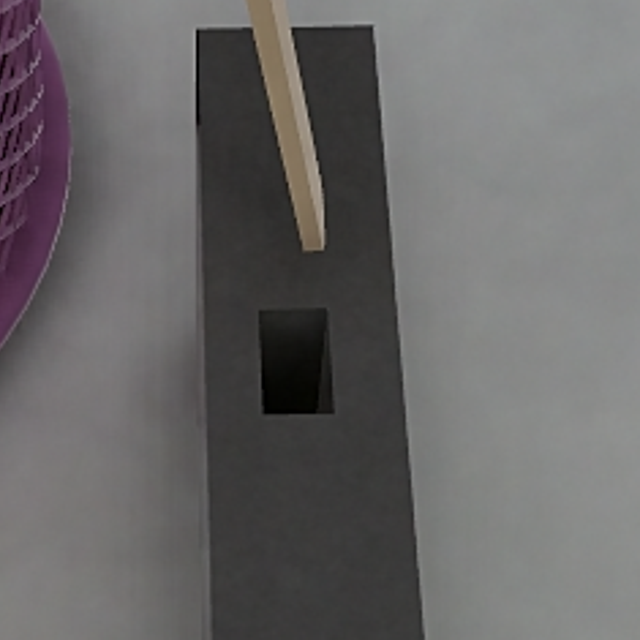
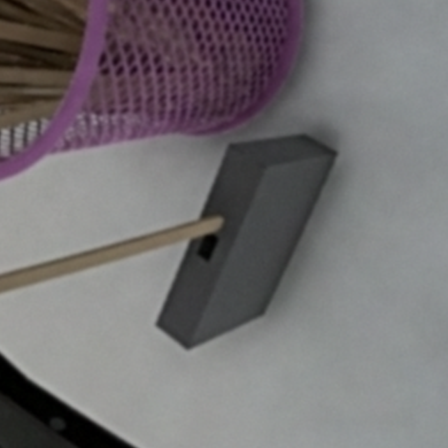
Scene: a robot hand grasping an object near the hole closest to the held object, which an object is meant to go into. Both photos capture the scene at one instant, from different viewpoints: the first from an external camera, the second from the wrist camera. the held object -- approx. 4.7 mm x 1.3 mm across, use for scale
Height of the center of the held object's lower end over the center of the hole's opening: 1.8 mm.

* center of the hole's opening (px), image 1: [295, 361]
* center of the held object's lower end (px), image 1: [314, 227]
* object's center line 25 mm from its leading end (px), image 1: [277, 51]
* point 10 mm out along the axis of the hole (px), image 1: [302, 281]
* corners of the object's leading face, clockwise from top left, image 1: [304, 197], [323, 195], [325, 259], [305, 260]
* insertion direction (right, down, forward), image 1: [0.03, 0.54, 0.84]
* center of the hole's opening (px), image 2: [207, 246]
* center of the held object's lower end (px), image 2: [220, 221]
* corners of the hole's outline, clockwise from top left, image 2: [206, 229], [219, 238], [208, 262], [196, 254]
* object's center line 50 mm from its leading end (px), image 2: [67, 265]
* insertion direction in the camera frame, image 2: [0.63, -0.03, 0.78]
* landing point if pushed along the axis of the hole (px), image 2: [224, 220]
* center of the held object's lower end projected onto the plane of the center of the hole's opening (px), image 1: [313, 242]
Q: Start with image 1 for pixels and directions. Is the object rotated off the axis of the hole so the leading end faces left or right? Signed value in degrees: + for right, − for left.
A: 7
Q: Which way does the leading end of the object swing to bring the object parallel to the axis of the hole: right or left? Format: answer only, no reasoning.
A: left
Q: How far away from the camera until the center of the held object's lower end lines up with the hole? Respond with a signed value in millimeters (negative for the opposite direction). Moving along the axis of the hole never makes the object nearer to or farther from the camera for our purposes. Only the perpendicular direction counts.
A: -9.5
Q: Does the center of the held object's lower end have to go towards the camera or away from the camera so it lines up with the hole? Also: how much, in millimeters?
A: towards, 9.5 mm
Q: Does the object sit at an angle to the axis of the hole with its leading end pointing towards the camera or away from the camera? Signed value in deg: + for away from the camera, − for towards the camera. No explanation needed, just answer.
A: 10
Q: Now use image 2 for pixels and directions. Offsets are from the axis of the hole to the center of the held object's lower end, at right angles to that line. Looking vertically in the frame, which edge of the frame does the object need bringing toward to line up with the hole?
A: The bottom edge
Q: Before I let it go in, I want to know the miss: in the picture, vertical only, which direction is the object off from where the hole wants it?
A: Up
